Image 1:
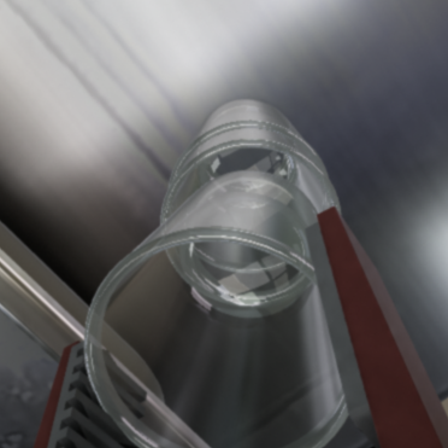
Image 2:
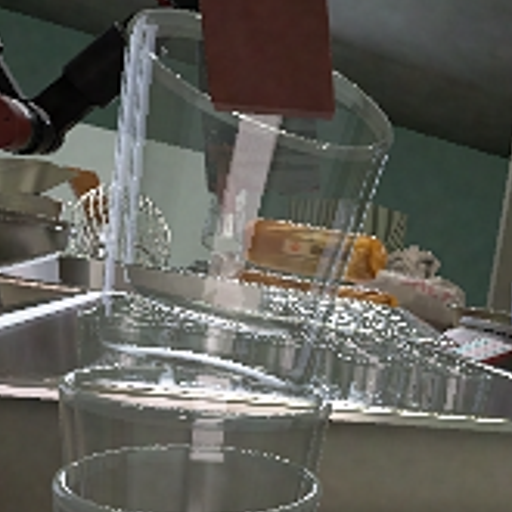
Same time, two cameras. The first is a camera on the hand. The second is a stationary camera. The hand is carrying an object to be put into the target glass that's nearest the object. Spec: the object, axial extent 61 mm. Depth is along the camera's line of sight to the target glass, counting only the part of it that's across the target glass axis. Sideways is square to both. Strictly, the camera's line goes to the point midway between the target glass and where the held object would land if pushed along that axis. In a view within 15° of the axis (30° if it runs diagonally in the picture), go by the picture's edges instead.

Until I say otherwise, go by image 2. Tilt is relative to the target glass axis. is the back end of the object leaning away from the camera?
yes
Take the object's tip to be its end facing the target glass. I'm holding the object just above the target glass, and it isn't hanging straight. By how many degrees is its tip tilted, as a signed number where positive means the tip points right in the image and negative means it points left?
-7°
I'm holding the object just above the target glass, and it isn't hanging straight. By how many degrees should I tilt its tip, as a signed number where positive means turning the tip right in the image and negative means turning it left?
7°
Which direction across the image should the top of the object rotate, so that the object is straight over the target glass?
Left
